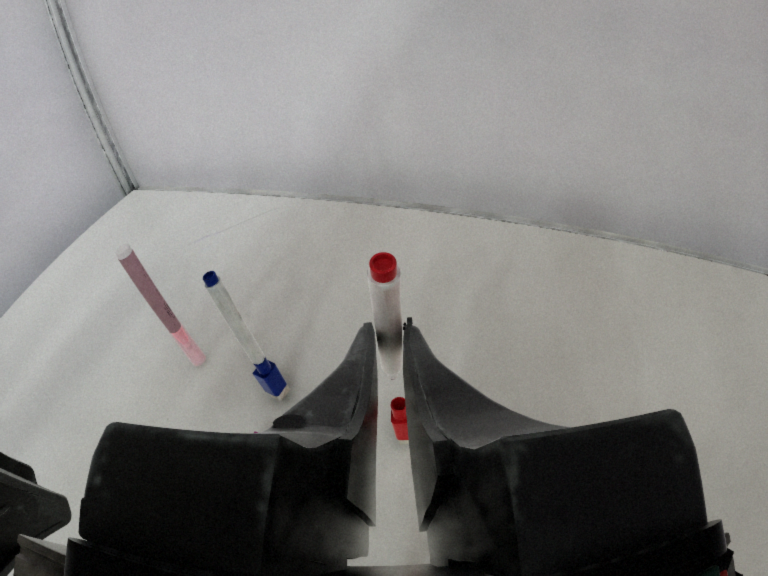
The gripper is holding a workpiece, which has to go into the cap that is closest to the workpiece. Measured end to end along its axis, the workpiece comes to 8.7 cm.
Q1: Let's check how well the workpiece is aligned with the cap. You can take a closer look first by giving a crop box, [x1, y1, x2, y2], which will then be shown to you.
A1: [320, 290, 450, 420]
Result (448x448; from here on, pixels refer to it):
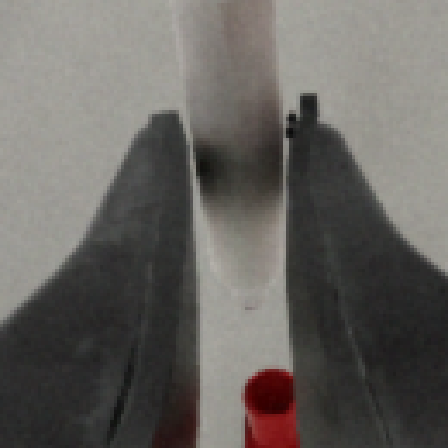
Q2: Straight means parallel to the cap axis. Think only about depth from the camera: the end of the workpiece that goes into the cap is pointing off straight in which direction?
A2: Away from the camera
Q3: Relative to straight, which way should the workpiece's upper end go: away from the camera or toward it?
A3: Its upper end should go away from the camera.
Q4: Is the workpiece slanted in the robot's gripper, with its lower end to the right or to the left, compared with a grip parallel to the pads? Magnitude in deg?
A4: 0 deg
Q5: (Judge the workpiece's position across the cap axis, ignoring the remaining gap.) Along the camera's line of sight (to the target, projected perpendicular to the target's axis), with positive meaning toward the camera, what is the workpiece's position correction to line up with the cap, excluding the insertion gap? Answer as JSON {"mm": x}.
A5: {"mm": -2.6}
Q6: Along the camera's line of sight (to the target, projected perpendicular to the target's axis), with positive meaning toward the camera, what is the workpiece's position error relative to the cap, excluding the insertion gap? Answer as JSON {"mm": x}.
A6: {"mm": 2.6}
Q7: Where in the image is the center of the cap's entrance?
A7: (271, 392)
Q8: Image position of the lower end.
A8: (251, 301)
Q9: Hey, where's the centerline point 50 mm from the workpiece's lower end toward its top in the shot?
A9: (235, 125)
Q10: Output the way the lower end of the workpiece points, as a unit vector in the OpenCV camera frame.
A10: [0.05, 0.56, 0.83]
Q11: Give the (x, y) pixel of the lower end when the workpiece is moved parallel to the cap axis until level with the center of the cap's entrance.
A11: (276, 406)
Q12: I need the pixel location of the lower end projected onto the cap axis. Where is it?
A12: (246, 286)
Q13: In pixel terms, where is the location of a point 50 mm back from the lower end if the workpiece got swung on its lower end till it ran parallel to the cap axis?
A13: (191, 47)
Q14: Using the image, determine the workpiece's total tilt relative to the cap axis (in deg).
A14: 13 deg
